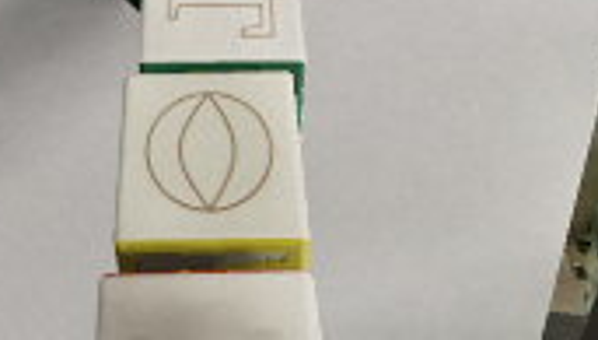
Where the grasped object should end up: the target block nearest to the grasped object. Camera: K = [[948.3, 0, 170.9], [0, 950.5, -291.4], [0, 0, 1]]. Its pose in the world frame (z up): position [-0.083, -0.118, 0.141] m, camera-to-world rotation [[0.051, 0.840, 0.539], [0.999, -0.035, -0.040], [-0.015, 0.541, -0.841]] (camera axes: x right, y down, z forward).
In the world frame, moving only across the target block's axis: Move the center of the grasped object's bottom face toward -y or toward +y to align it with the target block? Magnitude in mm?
0 mm
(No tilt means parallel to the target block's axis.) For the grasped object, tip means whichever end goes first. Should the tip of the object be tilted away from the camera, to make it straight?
Yes
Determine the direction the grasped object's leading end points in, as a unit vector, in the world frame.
[-0.16, 0.01, -0.99]
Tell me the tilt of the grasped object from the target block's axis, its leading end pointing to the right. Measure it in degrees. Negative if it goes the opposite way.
0.6
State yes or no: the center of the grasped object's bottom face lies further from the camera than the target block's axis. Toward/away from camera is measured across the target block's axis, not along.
No
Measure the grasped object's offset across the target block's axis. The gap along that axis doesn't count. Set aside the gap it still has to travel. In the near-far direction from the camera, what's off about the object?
It's too near the camera.
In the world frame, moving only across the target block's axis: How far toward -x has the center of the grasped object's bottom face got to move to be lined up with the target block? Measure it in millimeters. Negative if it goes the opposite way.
-7
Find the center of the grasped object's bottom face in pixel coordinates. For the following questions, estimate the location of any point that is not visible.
x=215, y=303
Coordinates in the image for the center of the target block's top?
x=213, y=293
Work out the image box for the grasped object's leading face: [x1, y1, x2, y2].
[97, 264, 320, 335]
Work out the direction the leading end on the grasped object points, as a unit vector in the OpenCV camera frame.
[0.02, -0.67, 0.74]
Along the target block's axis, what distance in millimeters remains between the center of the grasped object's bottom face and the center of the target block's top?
5 mm
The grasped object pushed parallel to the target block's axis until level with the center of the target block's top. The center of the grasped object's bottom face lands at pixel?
x=214, y=268
